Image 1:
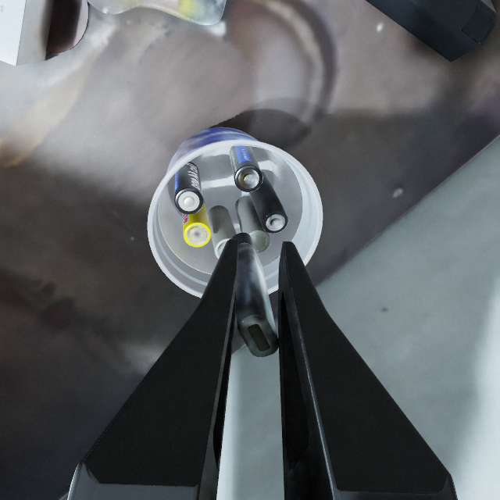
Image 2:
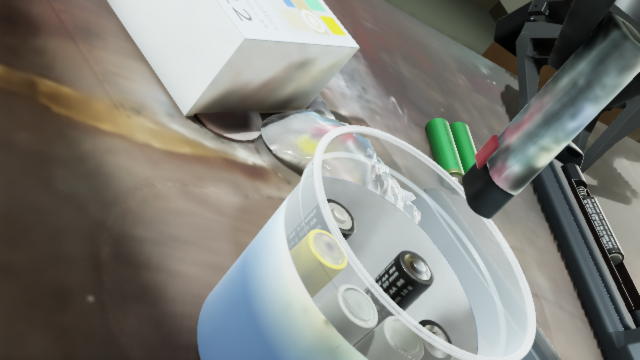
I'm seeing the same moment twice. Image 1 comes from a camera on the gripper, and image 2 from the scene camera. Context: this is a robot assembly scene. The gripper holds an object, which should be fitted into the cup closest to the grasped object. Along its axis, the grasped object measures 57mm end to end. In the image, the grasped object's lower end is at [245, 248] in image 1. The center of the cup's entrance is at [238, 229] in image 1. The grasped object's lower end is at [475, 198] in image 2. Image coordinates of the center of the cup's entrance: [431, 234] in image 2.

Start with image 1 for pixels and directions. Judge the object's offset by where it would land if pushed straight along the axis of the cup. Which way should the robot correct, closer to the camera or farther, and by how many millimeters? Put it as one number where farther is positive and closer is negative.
-1 mm
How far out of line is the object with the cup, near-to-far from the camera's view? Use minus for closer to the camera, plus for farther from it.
+1 mm
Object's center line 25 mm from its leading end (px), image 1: [250, 280]
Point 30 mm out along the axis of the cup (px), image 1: [249, 260]
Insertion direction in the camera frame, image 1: [-0.17, -0.46, 0.87]
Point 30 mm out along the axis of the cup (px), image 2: [508, 167]
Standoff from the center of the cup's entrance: 18 mm
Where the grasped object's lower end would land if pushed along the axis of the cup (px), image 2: [431, 236]
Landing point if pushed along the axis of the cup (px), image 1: [239, 231]
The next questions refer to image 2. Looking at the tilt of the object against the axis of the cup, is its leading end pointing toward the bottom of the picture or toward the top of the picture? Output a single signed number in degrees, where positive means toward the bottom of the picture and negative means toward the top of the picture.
+5
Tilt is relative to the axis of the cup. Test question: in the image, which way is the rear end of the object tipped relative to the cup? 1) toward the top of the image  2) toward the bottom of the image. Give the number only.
1
